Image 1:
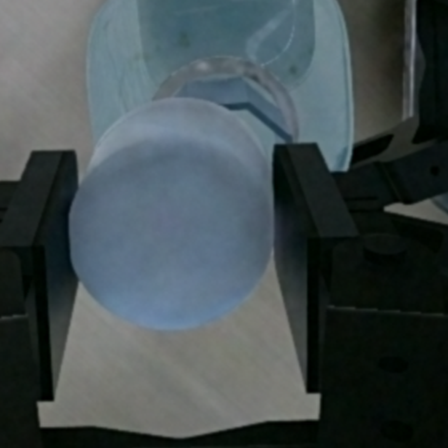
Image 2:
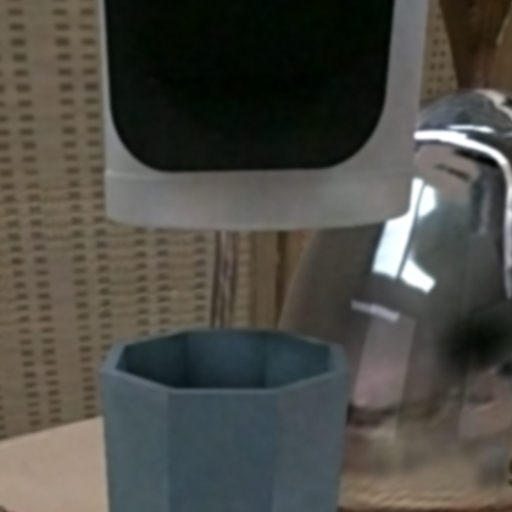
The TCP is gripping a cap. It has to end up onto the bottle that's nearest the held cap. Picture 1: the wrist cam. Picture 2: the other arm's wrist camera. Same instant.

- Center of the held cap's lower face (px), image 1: (179, 186)
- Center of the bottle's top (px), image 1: (225, 170)
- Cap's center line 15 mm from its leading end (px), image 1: (181, 224)
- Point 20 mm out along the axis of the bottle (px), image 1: (236, 215)
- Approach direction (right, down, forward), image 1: [-0.04, -0.22, 0.98]
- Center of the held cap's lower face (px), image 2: (256, 213)
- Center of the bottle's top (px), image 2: (225, 357)
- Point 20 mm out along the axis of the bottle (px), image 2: (229, 138)
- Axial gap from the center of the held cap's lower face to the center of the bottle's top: 13 mm
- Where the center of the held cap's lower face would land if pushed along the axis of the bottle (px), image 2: (252, 336)
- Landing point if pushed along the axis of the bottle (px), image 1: (177, 160)

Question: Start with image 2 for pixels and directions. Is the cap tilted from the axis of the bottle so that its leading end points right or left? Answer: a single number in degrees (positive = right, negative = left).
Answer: 0

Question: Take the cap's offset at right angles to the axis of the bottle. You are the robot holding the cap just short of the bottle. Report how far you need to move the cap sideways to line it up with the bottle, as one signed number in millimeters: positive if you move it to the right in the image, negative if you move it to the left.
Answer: -3 mm

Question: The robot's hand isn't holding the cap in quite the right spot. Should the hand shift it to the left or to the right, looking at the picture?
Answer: It should shift it to the left.

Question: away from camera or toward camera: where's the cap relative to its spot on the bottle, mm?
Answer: away from camera, 9 mm

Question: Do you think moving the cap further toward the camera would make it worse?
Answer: No

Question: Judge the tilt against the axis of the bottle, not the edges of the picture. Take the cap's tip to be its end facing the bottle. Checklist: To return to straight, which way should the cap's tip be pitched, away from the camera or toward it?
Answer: The tip should be pitched 2° away from the camera.

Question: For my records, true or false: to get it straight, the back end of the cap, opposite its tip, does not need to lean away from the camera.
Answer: True

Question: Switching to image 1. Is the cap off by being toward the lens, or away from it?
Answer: Toward the lens, 4 mm.
